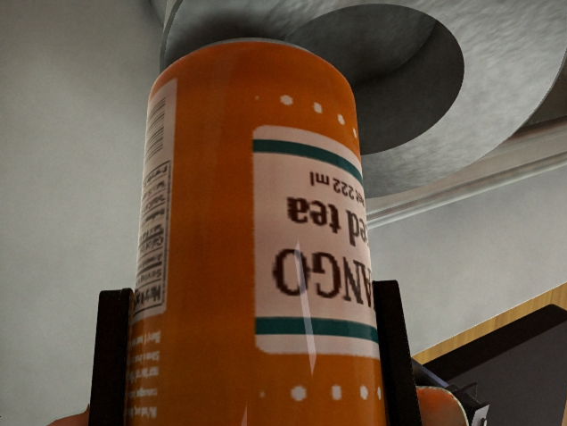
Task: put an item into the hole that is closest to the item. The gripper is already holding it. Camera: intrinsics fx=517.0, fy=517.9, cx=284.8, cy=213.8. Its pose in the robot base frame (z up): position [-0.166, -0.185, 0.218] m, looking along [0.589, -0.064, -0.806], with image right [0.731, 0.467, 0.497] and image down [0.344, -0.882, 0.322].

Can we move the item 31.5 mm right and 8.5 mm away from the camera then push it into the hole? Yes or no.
No. Tilt the item's rear end 11 deg towards the camera, pivoting on its leading end. Then make that move, and slide it straight in.

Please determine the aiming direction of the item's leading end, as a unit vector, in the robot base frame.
[-0.13, 0.78, -0.61]

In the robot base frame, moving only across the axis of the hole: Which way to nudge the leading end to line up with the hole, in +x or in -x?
+x

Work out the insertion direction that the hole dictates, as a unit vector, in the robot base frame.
[0.00, 0.69, -0.72]
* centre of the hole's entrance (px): (360, 92)
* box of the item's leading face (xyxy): [165, 34, 338, 135]
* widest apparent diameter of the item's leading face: 173 px
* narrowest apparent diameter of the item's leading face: 100 px
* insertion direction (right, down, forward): [-0.04, -0.84, 0.54]
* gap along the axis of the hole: 4.6 mm
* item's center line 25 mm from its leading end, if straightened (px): (253, 161)
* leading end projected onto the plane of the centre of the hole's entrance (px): (252, 81)
